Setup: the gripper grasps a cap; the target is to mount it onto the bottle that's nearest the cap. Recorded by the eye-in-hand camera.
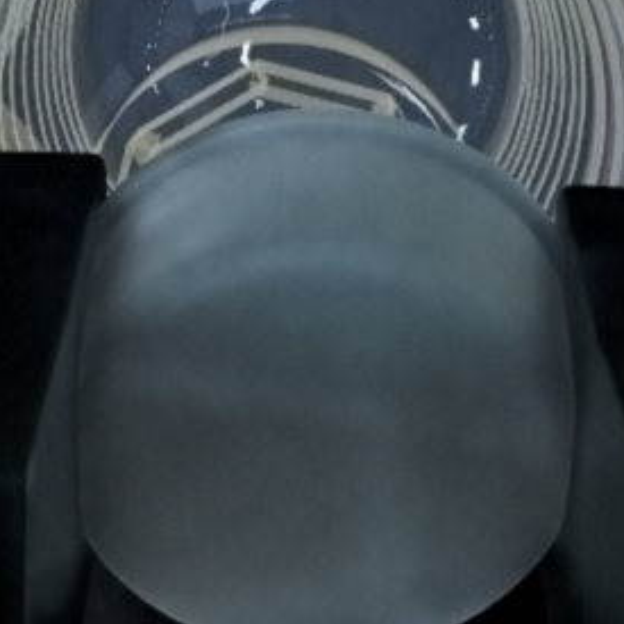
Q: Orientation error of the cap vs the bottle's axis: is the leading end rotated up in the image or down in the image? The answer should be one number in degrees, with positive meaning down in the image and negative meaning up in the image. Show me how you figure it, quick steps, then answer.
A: Leading end at (323, 336)
10 mm back along its center line: (321, 447)
If it were straight, that would be at (324, 376)
The difference has a component of 75.2 px down in the image
At about 18.89 px/mm, that's 75.2 / 18.89 = 4.0 mm
Its rear end leans asin(4.0 / 10) = 24° that way, so its leading end points up in the image
=> -24
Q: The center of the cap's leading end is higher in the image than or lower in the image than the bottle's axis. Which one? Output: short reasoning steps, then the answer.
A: Leading end at (323, 336), bottle at (281, 259)
Gap along the axis ≈ 7.2 mm
Pushed straight on, it lands at (322, 311)
Its miss has a component of 52.3 px down in the image
Scale that way ≈ 16.72 px/mm
Offset = 52.3 / 16.72 = 3.1 mm
=> lower
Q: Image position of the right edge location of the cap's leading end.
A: (584, 336)
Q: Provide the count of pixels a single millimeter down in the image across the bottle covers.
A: 16.8
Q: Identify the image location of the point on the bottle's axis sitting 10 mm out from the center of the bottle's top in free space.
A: (279, 290)
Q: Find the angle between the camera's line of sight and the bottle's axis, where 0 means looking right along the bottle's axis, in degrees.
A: 10
